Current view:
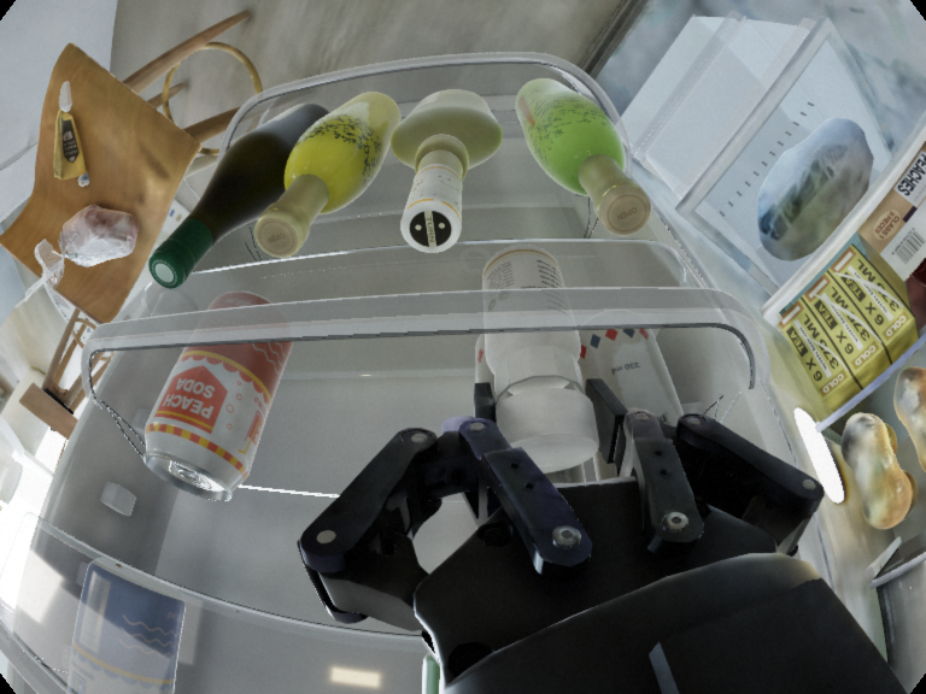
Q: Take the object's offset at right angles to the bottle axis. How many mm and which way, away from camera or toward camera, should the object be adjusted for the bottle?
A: 3.9 mm toward the camera.

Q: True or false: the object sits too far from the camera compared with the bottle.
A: True

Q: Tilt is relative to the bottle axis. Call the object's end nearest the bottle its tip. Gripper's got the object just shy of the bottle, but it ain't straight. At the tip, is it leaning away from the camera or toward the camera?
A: Toward

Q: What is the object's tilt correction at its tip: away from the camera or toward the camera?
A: The tip needs 4° away from the camera.
